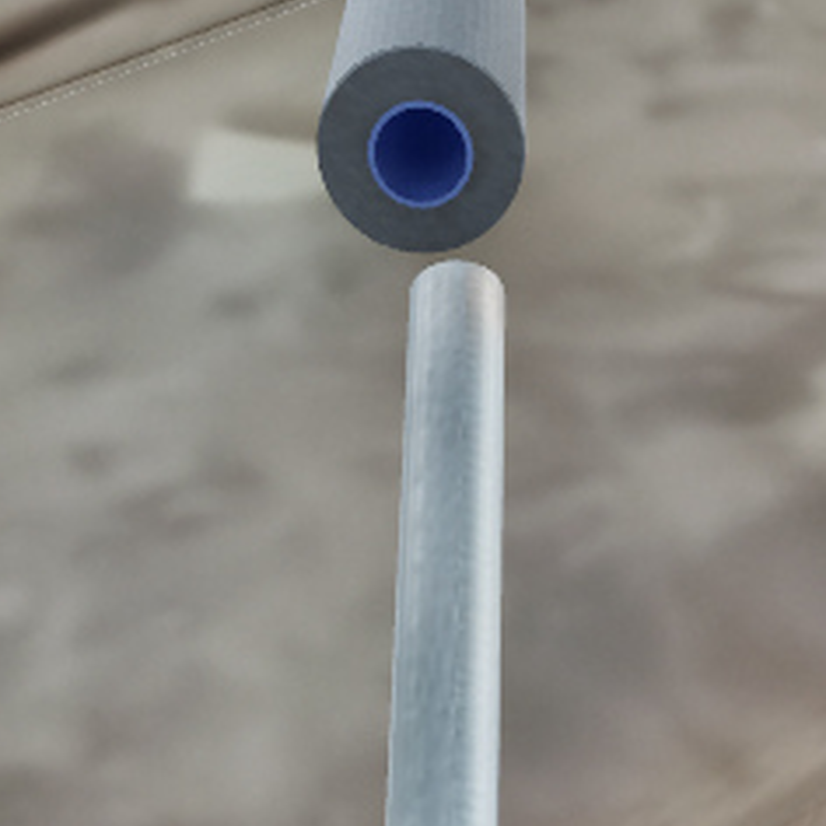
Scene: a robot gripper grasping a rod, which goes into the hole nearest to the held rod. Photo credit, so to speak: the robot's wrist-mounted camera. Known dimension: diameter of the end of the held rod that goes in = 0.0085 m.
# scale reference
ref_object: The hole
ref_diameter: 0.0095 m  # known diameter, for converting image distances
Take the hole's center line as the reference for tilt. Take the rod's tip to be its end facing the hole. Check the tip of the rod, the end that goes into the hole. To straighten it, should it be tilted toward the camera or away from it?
Away from it
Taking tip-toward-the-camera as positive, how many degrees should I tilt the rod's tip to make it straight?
-19 degrees
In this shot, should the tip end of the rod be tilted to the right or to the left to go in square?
It should be tilted to the right.
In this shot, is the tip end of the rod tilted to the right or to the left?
It's tilted to the left.
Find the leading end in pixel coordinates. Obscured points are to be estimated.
[457, 289]
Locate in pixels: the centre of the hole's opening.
[420, 155]
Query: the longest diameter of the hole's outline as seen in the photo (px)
96
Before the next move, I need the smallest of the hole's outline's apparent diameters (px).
91
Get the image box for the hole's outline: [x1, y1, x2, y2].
[374, 107, 466, 201]
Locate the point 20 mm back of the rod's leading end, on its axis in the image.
[451, 471]
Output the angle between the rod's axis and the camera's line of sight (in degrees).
46
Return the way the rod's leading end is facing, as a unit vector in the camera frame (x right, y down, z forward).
[0.02, -0.90, 0.44]
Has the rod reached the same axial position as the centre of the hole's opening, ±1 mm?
No
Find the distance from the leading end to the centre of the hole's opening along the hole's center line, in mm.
27.9
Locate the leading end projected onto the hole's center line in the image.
[405, 287]
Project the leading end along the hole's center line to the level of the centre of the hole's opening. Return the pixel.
[466, 157]
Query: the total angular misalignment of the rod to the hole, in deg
19
